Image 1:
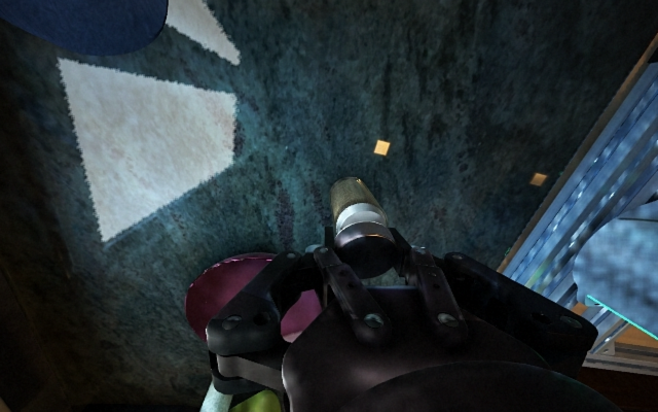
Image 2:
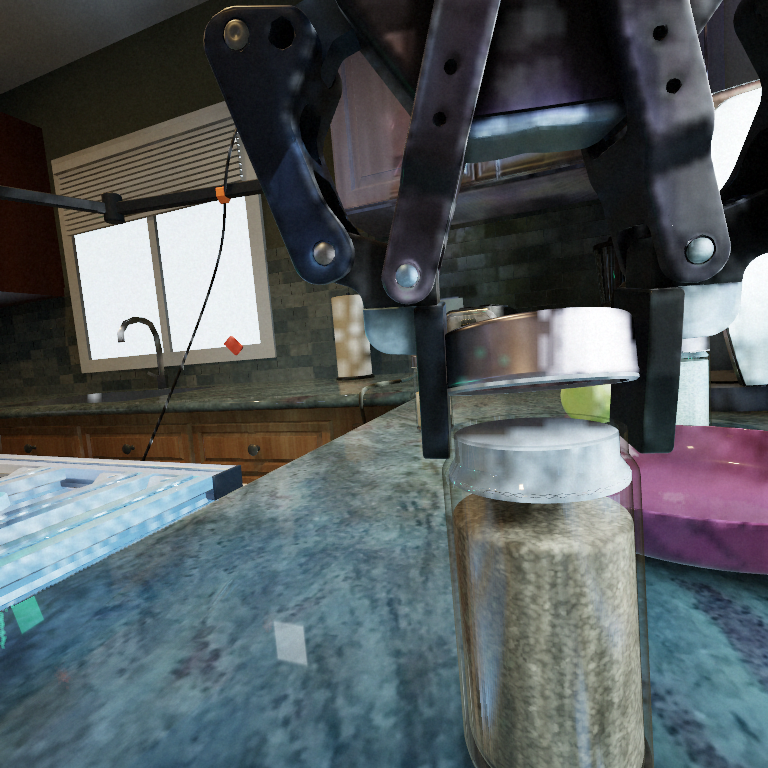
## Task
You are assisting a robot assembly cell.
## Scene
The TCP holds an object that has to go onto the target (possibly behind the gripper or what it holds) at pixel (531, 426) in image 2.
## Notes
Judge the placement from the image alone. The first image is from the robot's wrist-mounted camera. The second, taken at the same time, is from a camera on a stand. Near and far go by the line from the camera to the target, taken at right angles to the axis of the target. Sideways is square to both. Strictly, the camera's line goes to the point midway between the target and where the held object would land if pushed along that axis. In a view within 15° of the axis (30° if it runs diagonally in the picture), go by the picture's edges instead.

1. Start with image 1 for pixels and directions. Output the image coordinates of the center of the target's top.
[363, 232]

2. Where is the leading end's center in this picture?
[362, 244]

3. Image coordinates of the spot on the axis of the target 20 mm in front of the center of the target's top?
[369, 248]

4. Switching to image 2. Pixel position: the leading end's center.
[535, 388]

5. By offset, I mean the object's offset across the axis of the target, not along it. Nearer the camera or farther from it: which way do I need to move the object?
Nearer the camera.

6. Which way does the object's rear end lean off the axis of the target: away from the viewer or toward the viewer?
Away

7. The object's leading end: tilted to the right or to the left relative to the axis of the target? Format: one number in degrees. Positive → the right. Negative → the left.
2

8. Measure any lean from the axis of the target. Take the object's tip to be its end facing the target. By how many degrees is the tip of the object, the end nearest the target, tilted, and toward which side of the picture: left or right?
2° to the right

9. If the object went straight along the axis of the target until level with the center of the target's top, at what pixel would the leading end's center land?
[537, 422]

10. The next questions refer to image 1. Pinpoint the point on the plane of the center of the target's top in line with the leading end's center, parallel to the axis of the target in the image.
[360, 238]

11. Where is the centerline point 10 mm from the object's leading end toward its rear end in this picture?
[365, 254]

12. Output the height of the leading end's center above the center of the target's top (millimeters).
8.5

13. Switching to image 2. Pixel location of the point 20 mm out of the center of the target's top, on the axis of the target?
[526, 342]

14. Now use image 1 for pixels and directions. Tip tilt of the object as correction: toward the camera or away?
As correction, the tip should be tilted 9° away from the camera.

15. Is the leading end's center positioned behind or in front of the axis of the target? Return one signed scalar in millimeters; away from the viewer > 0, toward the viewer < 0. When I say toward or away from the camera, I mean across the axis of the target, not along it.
3.7

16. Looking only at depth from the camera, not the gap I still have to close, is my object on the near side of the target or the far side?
It's on the far side.

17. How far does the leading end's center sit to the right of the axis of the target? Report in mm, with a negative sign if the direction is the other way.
-4.0

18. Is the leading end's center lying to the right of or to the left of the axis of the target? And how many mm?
4.0 mm left
